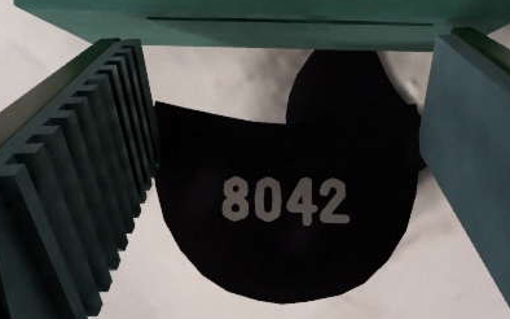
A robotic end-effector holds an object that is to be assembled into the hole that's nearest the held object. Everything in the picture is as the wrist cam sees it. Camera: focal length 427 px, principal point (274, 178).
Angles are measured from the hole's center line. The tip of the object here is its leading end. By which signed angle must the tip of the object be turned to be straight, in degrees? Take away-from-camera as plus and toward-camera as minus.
-10°
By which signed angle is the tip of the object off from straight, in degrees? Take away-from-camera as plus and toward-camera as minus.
+10°
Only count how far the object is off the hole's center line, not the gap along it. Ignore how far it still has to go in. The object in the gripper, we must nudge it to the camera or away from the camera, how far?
To the camera, 4.3 mm.
